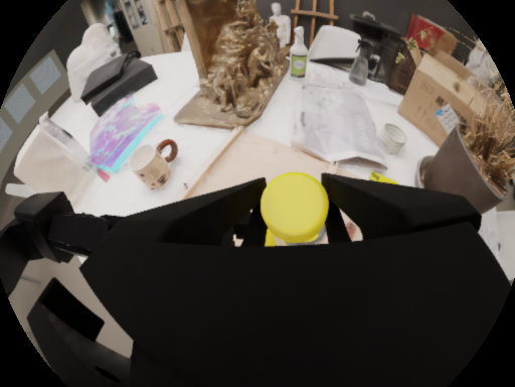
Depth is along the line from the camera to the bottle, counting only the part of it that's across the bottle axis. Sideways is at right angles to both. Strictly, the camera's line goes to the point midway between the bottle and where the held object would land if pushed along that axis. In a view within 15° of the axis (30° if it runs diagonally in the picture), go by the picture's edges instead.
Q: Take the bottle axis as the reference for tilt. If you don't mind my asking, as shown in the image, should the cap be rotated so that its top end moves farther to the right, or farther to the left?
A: Its top end should move 5.2° farther to the right.
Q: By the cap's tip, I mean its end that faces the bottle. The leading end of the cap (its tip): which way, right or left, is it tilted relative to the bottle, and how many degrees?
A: Right, 5.2°
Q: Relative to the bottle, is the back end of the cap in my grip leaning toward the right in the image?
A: No
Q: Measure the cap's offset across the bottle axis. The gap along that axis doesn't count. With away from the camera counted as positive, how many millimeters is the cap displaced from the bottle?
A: 1.1 mm
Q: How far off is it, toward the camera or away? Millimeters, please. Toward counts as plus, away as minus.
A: -1.1 mm
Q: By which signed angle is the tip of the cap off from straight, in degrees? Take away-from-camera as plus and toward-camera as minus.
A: +9.9°
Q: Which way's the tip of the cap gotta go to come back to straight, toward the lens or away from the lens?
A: Toward
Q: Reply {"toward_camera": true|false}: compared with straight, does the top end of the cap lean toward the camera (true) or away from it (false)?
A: {"toward_camera": true}
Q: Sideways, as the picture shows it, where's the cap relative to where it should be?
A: Too far left
